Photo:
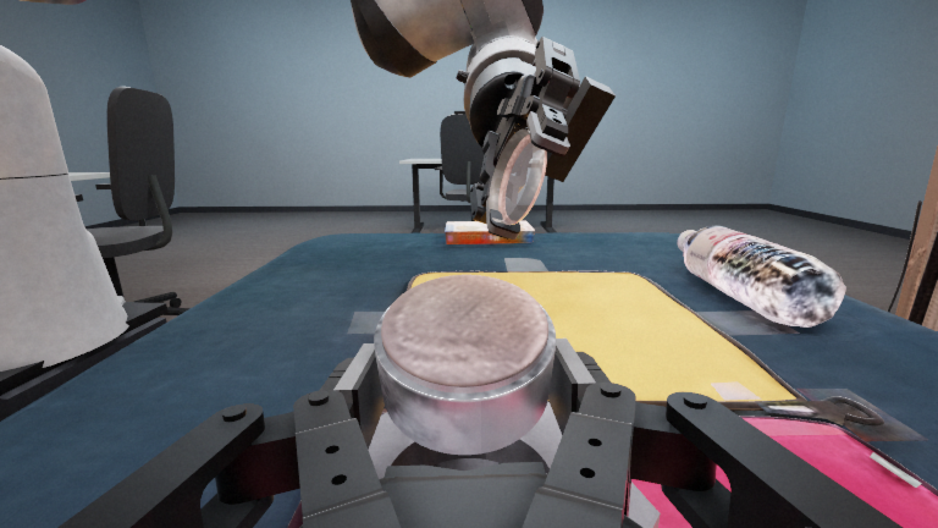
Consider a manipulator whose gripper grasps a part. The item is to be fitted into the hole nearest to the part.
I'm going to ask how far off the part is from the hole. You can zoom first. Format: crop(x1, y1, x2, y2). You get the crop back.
crop(350, 218, 660, 528)
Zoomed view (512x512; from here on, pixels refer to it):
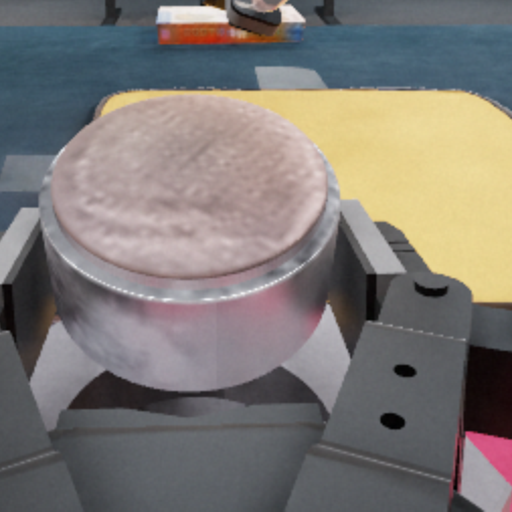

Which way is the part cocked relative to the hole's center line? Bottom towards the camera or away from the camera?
Away

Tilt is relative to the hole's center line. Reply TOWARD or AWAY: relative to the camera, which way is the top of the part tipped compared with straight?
TOWARD

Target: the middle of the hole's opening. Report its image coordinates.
(196, 435)

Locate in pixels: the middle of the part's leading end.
(191, 269)

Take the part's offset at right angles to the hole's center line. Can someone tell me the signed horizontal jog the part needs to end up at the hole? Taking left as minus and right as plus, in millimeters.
+0.8 mm

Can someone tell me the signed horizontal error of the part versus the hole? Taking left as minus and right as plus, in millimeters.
-0.8 mm

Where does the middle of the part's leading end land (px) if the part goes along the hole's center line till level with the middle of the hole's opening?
(192, 419)

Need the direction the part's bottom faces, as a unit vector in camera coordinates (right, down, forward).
[0.01, 0.84, 0.54]

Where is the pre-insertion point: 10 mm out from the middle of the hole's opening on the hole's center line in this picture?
(195, 398)

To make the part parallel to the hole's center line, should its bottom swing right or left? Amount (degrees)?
0°

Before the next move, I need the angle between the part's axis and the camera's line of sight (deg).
42°

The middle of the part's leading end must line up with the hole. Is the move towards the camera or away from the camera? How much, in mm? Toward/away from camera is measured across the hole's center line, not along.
Towards, 5.0 mm

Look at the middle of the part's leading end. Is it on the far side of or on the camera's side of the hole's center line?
Far side
